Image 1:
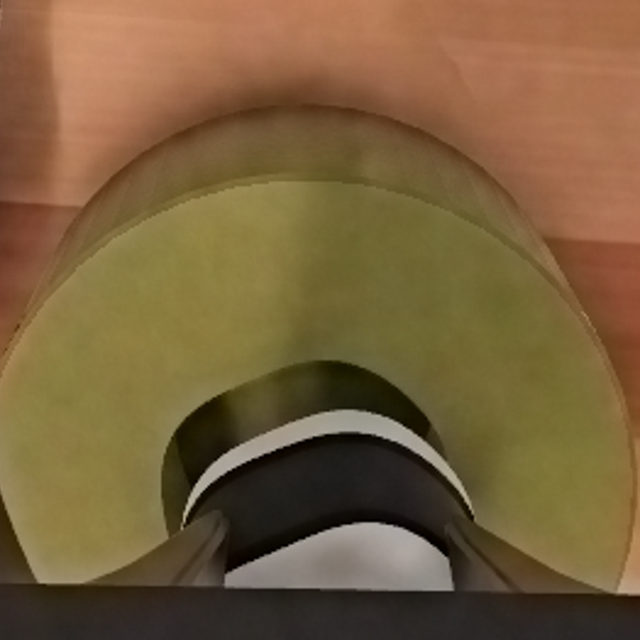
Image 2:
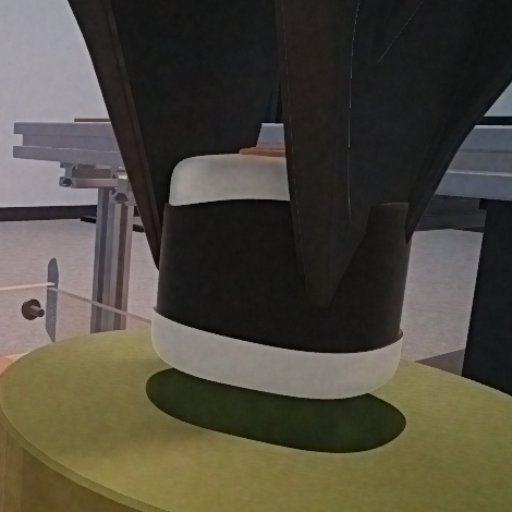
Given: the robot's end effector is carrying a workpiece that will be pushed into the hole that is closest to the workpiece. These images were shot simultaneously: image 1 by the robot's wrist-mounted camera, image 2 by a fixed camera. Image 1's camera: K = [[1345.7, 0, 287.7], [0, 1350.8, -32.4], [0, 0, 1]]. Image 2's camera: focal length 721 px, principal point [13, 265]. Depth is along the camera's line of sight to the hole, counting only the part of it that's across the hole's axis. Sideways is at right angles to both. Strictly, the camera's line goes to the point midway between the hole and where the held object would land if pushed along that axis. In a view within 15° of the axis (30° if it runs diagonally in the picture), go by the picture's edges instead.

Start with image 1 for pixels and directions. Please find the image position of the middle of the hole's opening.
[305, 498]
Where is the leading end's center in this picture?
[327, 538]
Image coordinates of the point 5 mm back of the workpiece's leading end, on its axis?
[328, 561]
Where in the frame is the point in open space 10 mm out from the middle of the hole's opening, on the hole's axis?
[306, 543]
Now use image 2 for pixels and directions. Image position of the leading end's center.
[267, 362]
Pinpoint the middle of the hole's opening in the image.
[269, 399]
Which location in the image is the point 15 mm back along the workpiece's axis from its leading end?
[277, 266]
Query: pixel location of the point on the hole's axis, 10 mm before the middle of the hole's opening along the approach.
[276, 335]
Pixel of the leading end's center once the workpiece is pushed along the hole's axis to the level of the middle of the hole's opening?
[264, 391]
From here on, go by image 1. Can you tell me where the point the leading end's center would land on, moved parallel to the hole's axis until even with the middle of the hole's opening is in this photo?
[326, 517]
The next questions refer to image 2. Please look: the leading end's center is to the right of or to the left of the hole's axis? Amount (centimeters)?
0.09 cm left
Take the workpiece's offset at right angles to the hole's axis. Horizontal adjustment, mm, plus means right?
0.9 mm
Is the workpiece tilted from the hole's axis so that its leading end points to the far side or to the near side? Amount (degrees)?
0°
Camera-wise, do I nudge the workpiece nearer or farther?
nearer
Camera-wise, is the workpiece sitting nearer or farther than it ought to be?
farther
